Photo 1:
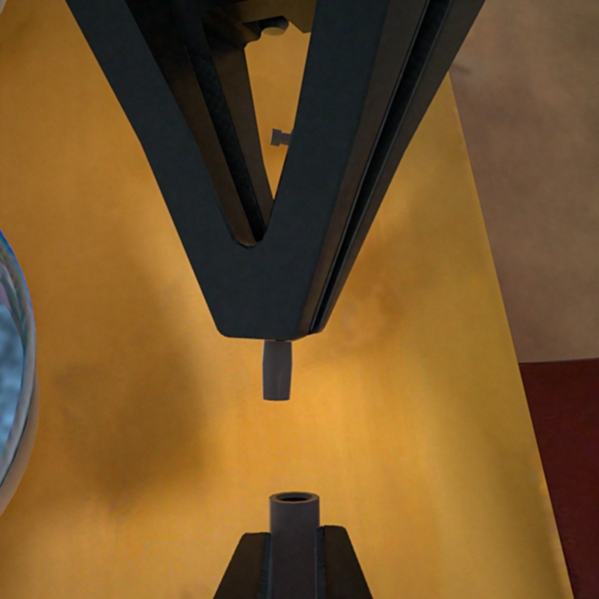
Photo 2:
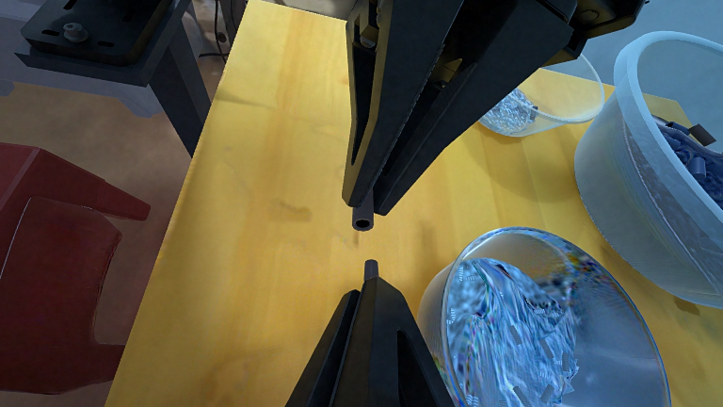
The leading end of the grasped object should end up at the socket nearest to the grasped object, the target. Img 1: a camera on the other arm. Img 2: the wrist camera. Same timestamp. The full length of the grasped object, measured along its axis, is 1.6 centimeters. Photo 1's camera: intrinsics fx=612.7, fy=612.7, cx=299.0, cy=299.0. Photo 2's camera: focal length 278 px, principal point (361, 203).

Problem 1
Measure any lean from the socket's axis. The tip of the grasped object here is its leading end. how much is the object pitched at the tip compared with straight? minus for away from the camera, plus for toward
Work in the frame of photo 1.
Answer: -5°
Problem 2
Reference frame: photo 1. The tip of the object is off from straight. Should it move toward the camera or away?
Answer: toward
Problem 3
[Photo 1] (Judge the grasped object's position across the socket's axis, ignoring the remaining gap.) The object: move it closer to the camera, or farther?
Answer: Farther
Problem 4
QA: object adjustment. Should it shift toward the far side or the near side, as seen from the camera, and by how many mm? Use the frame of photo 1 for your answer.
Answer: Far side, 1.5 mm
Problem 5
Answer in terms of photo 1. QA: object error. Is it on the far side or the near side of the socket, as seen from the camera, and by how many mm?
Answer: Near side, 1.5 mm
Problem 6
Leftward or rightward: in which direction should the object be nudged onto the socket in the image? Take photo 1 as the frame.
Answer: Rightward
